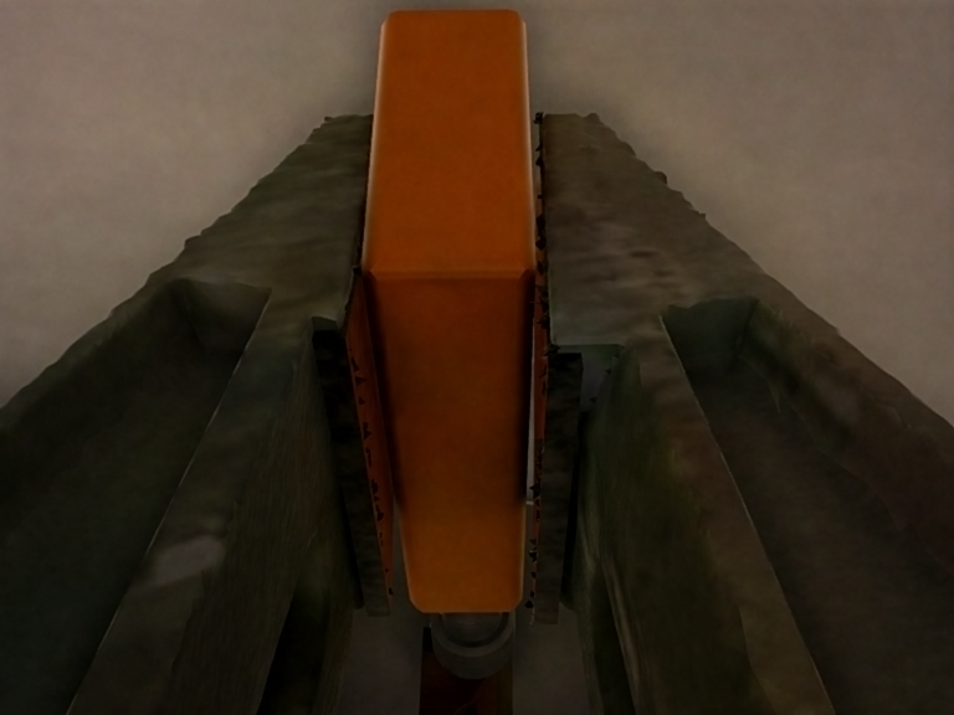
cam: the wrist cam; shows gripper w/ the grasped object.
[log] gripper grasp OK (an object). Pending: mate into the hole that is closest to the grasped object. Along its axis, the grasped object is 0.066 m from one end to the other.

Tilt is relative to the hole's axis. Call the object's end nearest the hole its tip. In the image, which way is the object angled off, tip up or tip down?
Tip up

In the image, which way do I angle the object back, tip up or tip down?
Tip down

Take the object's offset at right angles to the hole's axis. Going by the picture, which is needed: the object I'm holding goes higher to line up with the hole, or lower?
lower

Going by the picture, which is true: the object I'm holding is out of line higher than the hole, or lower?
higher

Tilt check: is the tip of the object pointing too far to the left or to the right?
right
